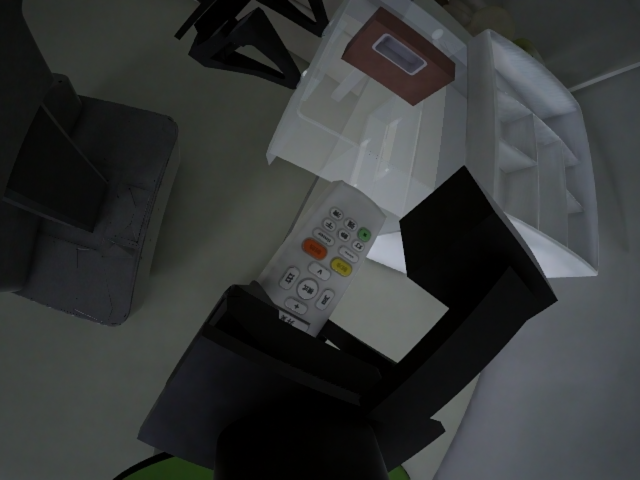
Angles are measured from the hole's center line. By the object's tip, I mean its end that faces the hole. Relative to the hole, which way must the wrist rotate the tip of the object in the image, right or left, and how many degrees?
Left, 16.7 degrees
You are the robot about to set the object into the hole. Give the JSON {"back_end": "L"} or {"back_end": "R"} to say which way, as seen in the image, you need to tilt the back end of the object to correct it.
{"back_end": "R"}
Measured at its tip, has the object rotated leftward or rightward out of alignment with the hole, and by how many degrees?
Rightward, 16.7°
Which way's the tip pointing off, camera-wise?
Toward the camera.
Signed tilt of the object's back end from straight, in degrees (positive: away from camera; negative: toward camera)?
+9.3°
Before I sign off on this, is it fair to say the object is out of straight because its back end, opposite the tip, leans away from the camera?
Yes
